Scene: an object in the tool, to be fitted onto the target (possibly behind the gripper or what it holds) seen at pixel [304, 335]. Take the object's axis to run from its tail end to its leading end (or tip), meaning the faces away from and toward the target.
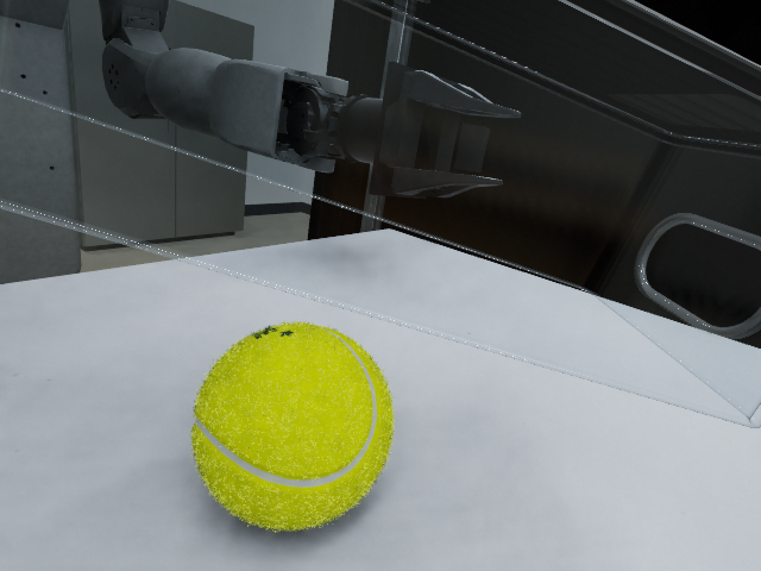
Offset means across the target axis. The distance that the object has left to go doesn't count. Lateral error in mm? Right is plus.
5.2 mm

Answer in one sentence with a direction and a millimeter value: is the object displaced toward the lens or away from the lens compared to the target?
It is displaced 9.0 mm away from the lens.

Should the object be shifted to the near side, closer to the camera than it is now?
Yes

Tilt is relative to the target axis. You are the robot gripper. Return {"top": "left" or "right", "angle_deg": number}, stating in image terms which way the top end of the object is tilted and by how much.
{"top": "right", "angle_deg": 11.1}

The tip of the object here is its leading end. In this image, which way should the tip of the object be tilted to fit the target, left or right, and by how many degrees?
Right, 11.1 degrees

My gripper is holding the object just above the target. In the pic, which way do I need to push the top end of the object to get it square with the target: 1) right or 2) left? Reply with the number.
2

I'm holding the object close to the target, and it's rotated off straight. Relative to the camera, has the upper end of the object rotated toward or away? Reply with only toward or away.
toward

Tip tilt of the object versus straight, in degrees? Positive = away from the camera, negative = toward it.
+2.4°
